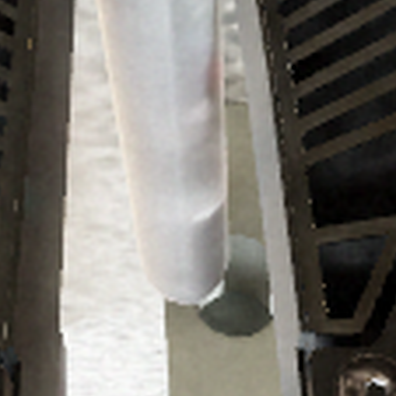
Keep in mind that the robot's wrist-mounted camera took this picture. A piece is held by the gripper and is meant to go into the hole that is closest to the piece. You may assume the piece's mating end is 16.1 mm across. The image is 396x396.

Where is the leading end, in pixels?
[185, 263]
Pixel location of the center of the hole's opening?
[235, 284]
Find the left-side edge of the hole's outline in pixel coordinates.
[186, 286]
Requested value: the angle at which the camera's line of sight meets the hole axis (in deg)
19 degrees
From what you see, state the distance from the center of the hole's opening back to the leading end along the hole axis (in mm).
12 mm
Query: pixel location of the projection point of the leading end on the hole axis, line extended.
[234, 259]
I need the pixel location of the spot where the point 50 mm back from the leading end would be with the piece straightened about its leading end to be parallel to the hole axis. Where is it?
[170, 135]
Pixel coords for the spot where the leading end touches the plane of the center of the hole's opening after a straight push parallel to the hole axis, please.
[188, 287]
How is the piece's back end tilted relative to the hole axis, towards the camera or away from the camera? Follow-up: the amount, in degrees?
Away, 4 degrees
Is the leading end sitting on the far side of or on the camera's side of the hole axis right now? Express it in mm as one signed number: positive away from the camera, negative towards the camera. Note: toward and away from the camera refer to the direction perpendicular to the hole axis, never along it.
0
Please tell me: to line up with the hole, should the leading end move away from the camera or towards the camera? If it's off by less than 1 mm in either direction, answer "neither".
neither
